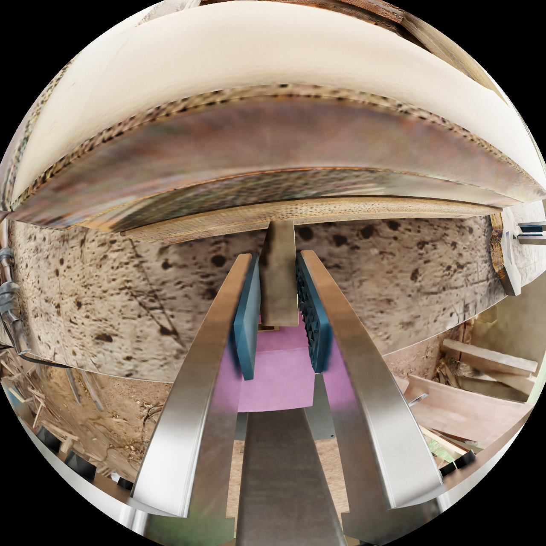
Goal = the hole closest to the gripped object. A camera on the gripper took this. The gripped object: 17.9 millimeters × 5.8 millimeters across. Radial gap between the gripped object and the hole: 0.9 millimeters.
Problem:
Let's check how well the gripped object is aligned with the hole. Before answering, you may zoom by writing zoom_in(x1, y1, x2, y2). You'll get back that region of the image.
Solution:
zoom_in(160, 170, 370, 380)
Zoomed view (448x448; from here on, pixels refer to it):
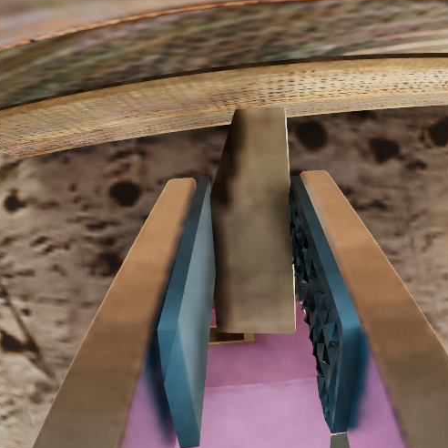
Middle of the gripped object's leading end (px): (257, 327)
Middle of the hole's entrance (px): (205, 335)
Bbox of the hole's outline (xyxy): [165, 325, 244, 345]
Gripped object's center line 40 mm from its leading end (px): (246, 153)
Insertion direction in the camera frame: [0.07, 0.97, 0.25]
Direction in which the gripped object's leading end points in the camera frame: [0.06, 0.97, 0.24]
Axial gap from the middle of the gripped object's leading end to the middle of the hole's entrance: 5.1 mm
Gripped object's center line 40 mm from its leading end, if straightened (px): (246, 154)
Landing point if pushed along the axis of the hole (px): (258, 346)
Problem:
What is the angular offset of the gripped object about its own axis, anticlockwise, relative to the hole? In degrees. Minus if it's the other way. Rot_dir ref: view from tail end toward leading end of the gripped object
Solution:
-11
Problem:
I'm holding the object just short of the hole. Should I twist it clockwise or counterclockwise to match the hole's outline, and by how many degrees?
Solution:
Counterclockwise, 11 degrees.
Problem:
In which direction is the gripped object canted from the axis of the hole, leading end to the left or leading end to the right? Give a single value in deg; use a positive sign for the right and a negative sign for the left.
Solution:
0
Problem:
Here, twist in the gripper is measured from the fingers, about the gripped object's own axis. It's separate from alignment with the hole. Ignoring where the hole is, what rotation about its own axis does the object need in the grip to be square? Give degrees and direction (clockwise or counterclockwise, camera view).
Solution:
8° counterclockwise
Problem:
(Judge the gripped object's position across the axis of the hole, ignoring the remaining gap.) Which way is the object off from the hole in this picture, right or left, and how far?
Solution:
Right, 12.7 mm
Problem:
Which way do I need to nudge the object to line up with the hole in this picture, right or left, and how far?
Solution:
Left, 12.7 mm
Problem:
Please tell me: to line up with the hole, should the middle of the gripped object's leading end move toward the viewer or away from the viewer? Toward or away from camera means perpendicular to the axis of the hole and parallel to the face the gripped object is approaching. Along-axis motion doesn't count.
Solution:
Away
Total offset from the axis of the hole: 14.8 mm
